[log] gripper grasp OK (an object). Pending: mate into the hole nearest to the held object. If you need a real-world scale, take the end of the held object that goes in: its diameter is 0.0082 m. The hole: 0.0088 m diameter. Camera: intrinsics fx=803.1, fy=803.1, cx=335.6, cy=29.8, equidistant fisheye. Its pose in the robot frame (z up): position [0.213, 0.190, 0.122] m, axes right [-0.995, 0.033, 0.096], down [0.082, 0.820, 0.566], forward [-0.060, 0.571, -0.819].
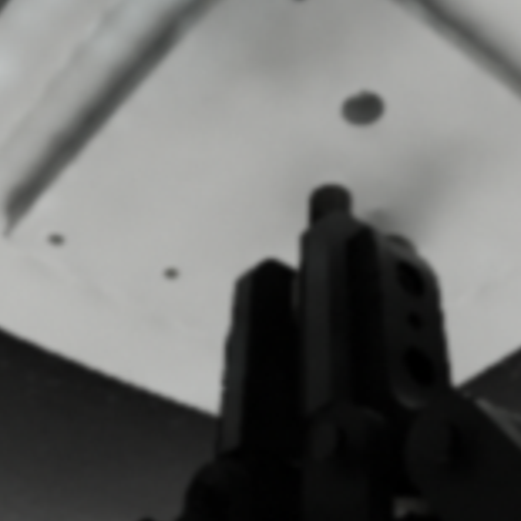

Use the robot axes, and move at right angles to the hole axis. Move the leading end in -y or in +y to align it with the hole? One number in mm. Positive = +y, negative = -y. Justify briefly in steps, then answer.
Move right ≈ 9.2 mm, along [-1.00, -0.09, 0.00]
Move away from the camera ≈ -4.7 mm, along [-0.09, 1.00, 0.00]
y: 9.2 × -0.09 + -4.7 × 1.0 = -5.5 mm
=> -5.5

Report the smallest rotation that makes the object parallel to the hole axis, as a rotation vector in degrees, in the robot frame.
[1, -6, 0]

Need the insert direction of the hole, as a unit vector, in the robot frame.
[0.00, 0.00, -1.00]

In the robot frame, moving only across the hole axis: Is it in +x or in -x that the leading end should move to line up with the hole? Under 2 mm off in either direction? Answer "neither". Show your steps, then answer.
Move right ≈ 9.2 mm, along [-1.00, -0.09, 0.00]
Move away from the camera ≈ -4.7 mm, along [-0.09, 1.00, 0.00]
x: 9.2 × -1.0 + -4.7 × -0.09 = -8.8 mm
=> -x

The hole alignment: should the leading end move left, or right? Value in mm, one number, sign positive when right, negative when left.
9.2

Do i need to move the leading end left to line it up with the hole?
No

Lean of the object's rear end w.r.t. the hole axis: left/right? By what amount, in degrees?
Unclear from this view: probably between 29° left and 2° right. A closer look or another angle would help.

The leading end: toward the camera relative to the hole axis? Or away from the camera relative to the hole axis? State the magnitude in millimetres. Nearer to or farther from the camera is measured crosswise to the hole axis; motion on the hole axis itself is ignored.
Away, 4.7 mm

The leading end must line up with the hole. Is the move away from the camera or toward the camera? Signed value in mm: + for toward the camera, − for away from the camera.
4.7

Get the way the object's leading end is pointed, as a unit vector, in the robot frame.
[-0.10, -0.01, -1.00]
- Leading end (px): (330, 197)
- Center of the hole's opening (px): (363, 109)
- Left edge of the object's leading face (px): (309, 198)
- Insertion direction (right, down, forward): [-0.10, -0.57, 0.82]
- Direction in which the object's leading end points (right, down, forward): [0.00, -0.58, 0.81]
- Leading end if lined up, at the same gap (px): (375, 173)
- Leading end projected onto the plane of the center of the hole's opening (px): (322, 132)
